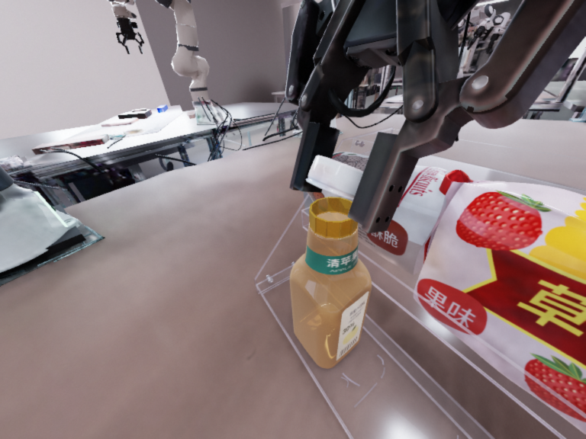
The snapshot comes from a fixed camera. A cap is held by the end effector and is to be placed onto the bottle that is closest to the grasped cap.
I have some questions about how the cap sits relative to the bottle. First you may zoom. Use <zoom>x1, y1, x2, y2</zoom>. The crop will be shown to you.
<zoom>290, 140, 390, 240</zoom>
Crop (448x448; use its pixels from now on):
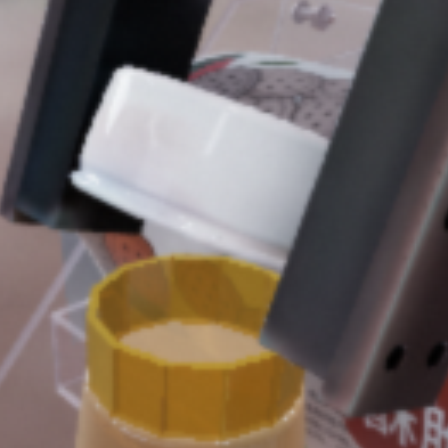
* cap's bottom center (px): (196, 230)
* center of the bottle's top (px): (196, 305)
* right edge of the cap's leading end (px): (326, 283)
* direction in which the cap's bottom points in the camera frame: [-0.36, 0.90, 0.26]
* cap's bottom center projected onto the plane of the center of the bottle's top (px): (192, 304)
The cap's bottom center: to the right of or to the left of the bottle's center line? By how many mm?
left, 0.7 mm
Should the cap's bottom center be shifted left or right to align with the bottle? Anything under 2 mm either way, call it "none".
none
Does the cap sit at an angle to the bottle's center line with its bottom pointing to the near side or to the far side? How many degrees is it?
near side, 22.7 deg
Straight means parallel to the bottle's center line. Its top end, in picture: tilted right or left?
right
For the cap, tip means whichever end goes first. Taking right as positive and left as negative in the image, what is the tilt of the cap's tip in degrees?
-20.2°
